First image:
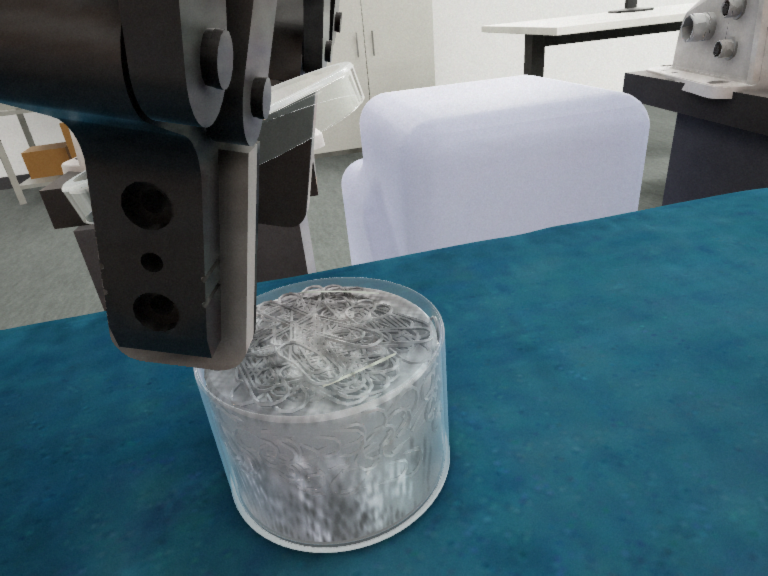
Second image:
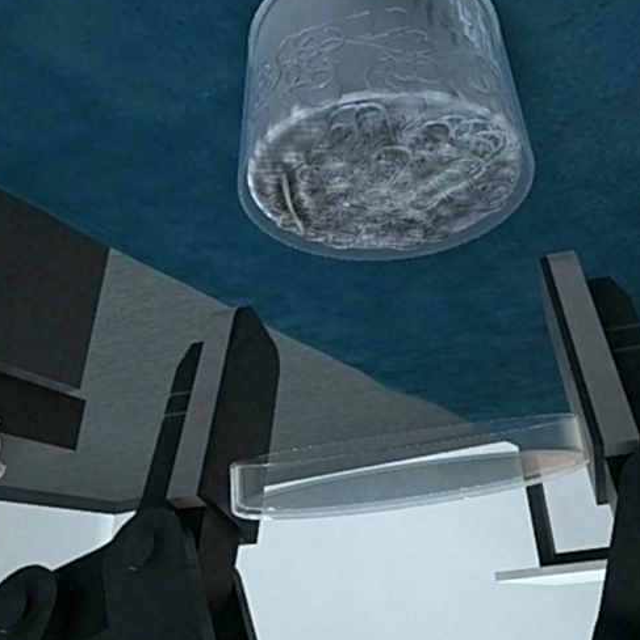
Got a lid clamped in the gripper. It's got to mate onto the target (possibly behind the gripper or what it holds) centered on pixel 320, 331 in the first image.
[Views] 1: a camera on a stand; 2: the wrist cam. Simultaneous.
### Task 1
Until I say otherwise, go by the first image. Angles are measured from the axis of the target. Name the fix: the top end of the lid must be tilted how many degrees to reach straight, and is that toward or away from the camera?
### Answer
4 degrees toward the camera

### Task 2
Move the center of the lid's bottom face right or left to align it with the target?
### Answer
Right

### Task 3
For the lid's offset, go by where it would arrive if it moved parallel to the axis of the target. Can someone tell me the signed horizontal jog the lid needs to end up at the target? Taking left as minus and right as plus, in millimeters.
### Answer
+11.8 mm

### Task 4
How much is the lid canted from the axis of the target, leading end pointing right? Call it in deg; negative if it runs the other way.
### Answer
15

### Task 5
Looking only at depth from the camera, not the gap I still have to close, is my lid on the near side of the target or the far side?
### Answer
It's on the far side.

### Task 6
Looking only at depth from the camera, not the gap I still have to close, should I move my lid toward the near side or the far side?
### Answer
Toward the near side.
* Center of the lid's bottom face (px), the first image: [228, 153]
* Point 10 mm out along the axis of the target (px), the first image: [313, 294]
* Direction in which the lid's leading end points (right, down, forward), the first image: [0.35, 0.83, 0.44]
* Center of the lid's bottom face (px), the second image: [406, 437]
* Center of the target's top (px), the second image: [387, 194]
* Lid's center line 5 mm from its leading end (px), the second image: [410, 469]
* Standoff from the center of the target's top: 42.0 mm
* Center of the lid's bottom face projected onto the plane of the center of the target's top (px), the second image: [388, 228]
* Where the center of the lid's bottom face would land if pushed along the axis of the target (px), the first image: [267, 328]

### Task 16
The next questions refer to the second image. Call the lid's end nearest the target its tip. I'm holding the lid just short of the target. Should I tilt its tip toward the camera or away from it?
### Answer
Away from the camera.

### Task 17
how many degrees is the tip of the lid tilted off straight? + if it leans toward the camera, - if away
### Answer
+15°
